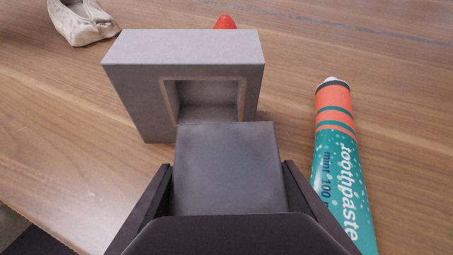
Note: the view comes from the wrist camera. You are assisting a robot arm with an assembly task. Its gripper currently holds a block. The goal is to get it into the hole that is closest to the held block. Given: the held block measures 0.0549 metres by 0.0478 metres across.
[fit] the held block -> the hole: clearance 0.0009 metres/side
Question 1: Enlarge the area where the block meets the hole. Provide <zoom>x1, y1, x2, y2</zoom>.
<zoom>90, 0, 320, 230</zoom>
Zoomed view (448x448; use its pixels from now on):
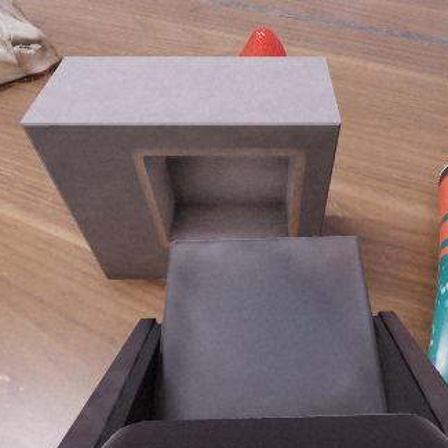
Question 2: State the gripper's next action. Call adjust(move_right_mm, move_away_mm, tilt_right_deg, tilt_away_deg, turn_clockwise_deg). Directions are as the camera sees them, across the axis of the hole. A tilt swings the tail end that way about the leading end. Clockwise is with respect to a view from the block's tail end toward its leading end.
adjust(-16.2, 6.3, -2, -10, 1)
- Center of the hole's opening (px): (224, 204)
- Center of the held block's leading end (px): (265, 272)
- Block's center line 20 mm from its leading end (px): (267, 328)
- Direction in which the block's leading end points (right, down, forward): [-0.03, -0.87, 0.49]
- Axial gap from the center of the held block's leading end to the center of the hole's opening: 39 mm
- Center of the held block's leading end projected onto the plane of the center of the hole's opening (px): (264, 194)
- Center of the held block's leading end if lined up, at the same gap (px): (218, 281)
